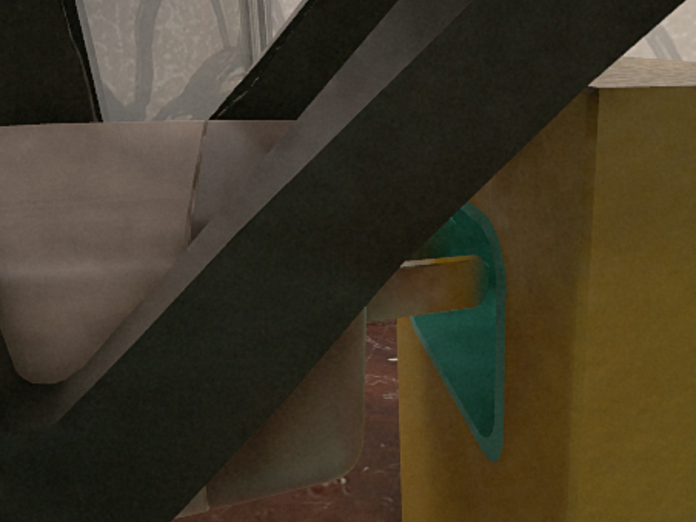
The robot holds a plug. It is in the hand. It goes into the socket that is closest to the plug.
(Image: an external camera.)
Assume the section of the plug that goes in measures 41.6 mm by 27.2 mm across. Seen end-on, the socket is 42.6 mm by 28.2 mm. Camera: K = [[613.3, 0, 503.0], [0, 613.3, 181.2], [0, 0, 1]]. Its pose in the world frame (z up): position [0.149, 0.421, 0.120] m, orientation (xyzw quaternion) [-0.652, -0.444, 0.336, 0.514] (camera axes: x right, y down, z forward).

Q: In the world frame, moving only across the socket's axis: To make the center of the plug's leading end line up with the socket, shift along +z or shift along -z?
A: -z
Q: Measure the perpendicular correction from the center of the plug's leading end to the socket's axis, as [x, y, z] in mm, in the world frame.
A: [-12.7, 0.0, -9.2]
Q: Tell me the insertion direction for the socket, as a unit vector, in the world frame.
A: [0.00, 1.00, 0.00]
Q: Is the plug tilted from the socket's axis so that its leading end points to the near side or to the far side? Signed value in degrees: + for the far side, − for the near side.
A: 1
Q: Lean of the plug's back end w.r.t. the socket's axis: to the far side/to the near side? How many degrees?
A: Near side, 1°
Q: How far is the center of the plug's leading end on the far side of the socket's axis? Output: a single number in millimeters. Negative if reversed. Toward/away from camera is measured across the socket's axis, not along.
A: -15
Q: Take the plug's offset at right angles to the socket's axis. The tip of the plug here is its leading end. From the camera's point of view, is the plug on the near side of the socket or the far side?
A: The near side.
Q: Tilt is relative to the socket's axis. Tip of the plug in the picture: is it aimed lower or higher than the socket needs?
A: lower
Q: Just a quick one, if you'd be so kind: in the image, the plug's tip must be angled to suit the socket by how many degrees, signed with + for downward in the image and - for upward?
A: -2°
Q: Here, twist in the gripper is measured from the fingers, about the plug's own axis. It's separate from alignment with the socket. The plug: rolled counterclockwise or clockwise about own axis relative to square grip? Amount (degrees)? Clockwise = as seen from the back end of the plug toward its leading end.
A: Clockwise, 2°
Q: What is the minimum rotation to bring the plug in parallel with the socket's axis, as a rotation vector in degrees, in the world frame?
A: [2, 0, 0]
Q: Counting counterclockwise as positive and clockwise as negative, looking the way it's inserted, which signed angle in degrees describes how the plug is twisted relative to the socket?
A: -7°
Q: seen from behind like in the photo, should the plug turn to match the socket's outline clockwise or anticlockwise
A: anticlockwise
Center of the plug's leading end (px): (469, 255)
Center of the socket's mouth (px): (442, 284)
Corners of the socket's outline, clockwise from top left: (405, 162), (497, 238), (494, 459), (408, 312)
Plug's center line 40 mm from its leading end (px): (90, 293)
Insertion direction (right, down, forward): [0.92, -0.08, 0.37]
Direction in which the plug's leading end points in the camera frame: [0.92, -0.05, 0.38]
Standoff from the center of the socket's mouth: 0 mm
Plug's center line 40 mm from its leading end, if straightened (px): (91, 304)
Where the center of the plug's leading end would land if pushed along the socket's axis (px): (471, 255)
